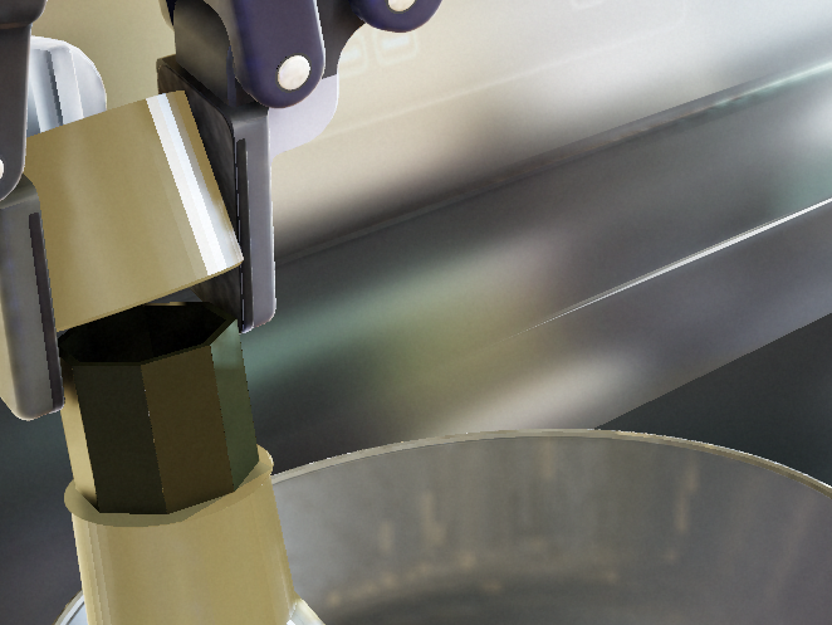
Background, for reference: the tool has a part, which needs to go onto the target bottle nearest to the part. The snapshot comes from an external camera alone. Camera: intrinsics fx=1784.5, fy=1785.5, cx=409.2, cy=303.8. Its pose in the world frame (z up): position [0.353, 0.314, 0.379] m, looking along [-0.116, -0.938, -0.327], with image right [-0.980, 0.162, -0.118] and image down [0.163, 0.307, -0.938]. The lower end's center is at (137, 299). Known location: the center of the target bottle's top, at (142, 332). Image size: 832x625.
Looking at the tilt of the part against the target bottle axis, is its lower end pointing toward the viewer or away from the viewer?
toward
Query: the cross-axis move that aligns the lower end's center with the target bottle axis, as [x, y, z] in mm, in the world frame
[0.0, 0.8, 0.0]
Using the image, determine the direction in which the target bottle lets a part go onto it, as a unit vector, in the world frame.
[0.00, 0.00, -1.00]
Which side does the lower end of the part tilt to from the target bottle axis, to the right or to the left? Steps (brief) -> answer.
Lower end at (137, 299)
20 mm back along its center line: (88, 165)
If it were straight, that would be at (113, 162)
The difference has a component of 24.4 px to the left
At about 7.31 px/mm, that's 24.4 / 7.31 = 3.3 mm
Its top leans asin(3.3 / 20) = 9° that way, so its lower end points to the right
=> right
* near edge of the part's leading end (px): (133, 307)
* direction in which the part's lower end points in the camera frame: [0.32, 0.94, 0.10]
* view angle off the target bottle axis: 71 degrees
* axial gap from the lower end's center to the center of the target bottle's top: 4.6 mm
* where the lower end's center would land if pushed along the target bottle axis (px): (142, 330)
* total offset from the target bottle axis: 0.8 mm
